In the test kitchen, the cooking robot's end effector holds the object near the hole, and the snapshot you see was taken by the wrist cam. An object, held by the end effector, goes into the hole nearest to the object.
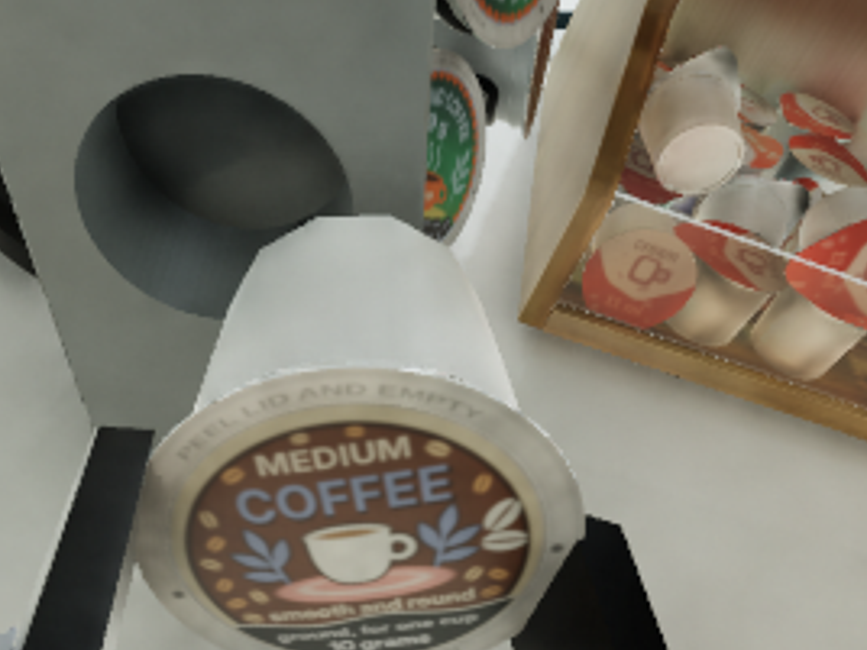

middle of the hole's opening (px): (215, 212)
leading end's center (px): (355, 325)
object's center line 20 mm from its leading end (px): (356, 409)
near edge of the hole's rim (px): (227, 78)
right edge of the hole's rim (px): (351, 239)
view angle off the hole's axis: 35°
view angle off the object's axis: 33°
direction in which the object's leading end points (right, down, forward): [0.00, -0.68, 0.73]
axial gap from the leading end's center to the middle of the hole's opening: 0.0191 m
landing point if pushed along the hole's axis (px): (361, 249)

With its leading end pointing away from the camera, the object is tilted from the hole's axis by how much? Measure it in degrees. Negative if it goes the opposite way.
8

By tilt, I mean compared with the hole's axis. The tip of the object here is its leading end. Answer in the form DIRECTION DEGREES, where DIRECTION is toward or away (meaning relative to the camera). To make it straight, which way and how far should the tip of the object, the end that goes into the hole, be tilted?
toward 8

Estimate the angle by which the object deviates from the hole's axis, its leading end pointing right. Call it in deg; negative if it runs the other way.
-2

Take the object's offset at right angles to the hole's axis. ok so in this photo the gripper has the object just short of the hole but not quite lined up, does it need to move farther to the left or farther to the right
farther to the left

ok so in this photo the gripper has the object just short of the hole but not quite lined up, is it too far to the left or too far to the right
too far to the right

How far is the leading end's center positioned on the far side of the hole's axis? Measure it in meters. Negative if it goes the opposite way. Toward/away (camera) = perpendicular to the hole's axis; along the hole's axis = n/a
0.0014
